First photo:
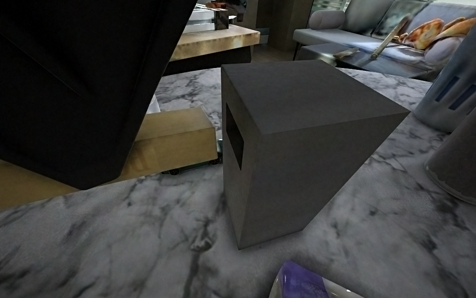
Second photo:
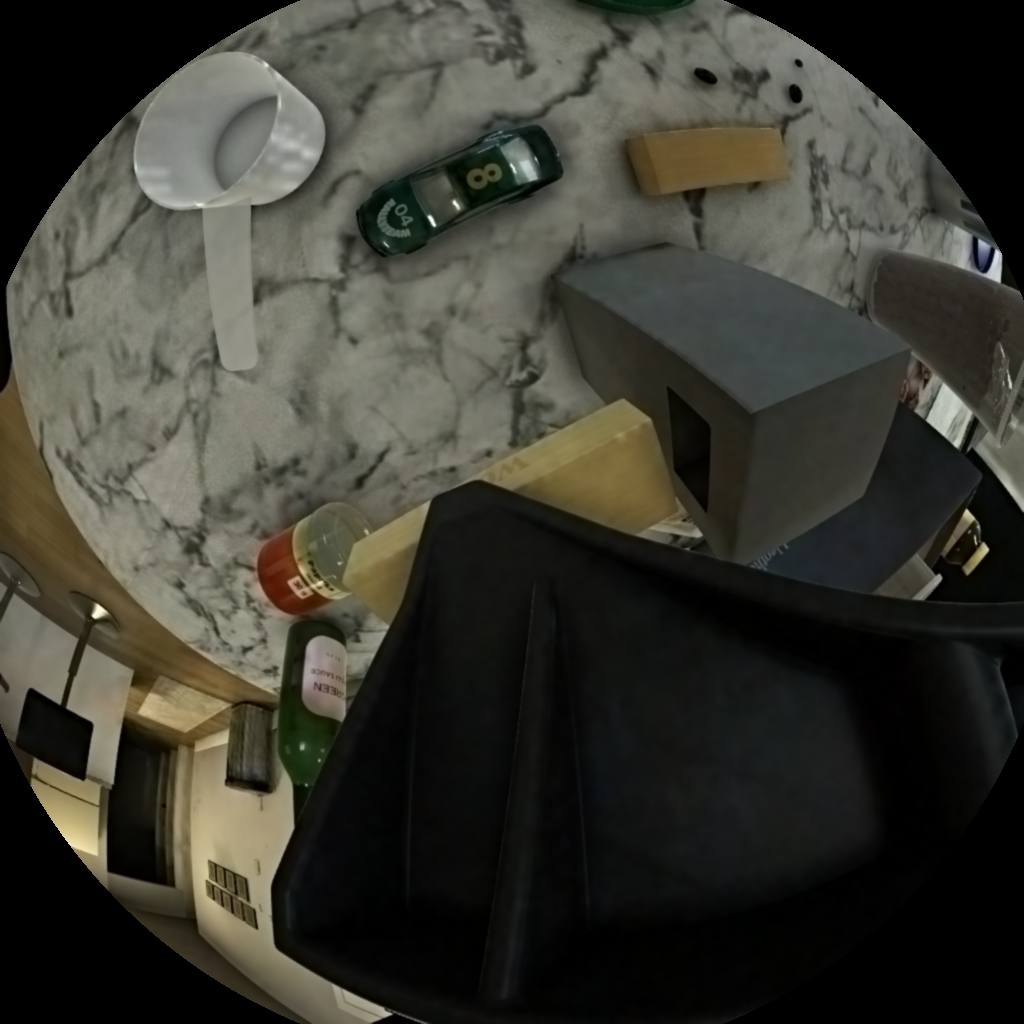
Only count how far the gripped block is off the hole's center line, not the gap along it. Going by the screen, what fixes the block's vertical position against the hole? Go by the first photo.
Bring it lower

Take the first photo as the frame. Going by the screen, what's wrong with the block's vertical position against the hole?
It's high

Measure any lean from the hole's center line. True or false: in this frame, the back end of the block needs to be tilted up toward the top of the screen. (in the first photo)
True

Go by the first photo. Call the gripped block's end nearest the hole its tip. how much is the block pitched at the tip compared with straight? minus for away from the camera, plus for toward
-5°

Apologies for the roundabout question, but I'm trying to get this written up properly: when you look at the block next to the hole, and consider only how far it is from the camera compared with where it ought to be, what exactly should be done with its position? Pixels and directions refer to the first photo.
Move it closer to the camera

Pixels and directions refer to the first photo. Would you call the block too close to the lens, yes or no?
No

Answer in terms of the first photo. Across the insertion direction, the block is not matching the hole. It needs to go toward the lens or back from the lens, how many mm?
Toward the lens, 3 mm.
